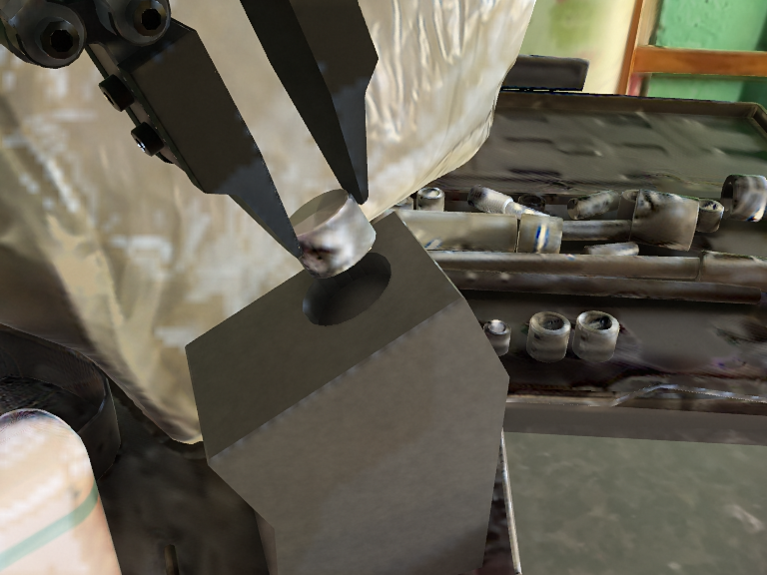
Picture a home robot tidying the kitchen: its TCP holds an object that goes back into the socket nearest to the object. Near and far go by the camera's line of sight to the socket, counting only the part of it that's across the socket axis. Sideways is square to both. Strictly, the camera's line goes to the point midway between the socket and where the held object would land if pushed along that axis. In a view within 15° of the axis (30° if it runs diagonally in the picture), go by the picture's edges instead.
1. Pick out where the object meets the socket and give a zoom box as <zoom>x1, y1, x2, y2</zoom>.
<zoom>250, 180, 410, 340</zoom>
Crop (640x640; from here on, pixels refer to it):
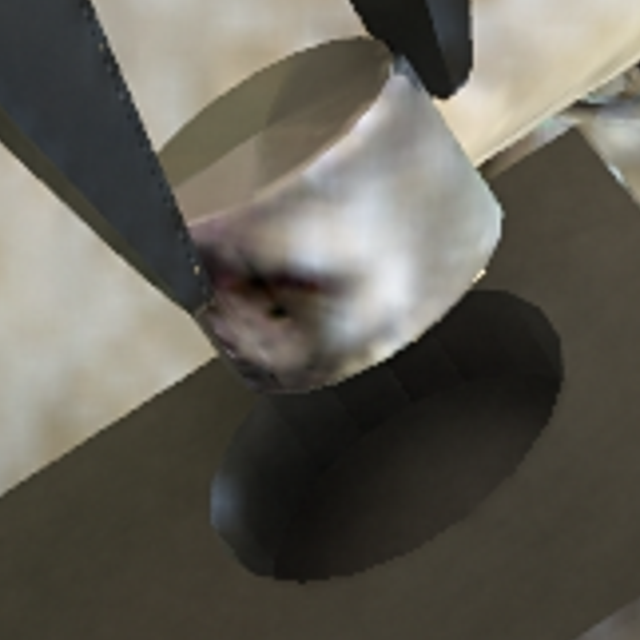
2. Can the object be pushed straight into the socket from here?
Not yet. Swing the object's back end 8 degrees toward the viewer, pivoting on its leading end. Shift the object 3.7 mm to the left and 4.9 mm toward the viewer. Then push it straight in.
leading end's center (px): (369, 295)
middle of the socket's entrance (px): (383, 429)
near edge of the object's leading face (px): (409, 351)
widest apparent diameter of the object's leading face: 313 px
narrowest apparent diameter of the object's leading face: 129 px
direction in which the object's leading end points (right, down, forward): [0.48, 0.74, 0.47]
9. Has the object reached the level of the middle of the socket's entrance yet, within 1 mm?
no
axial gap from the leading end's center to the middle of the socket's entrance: 5.0 mm
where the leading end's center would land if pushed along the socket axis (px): (410, 355)
